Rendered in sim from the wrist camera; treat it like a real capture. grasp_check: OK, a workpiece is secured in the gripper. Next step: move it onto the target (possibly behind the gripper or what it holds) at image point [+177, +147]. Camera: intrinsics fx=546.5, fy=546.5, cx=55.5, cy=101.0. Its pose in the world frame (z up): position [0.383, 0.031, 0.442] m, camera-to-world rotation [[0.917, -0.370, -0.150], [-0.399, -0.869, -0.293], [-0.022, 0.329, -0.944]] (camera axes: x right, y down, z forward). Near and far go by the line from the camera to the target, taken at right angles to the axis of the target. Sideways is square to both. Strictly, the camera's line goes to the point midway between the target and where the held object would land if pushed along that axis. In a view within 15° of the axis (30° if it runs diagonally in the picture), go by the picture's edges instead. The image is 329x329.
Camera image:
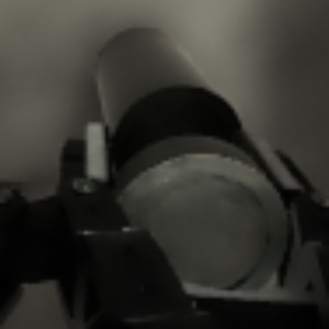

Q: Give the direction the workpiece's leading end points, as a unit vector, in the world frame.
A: [0.01, -0.06, -1.00]
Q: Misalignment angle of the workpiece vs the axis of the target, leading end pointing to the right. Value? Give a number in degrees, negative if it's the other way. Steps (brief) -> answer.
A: Leading end at (187, 211)
10 mm back along its center line: (194, 232)
If it were straight, that would be at (195, 233)
The difference has a component of 0.5 px to the left
At about 4.34 px/mm, that's 0.5 / 4.34 = 0.1 mm
Its rear end leans asin(0.1 / 10) = 1° that way, so its leading end points to the right
Final answer: 1
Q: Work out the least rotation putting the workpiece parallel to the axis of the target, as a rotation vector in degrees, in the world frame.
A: [3, 1, 0]
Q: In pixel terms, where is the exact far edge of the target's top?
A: (199, 200)
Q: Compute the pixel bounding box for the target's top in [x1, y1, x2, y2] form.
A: [111, 85, 243, 205]
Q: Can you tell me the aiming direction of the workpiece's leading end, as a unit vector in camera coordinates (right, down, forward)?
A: [0.06, -0.28, 0.96]
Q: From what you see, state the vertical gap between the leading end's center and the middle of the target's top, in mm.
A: 35.0 mm
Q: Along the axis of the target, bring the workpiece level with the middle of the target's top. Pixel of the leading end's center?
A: (164, 153)
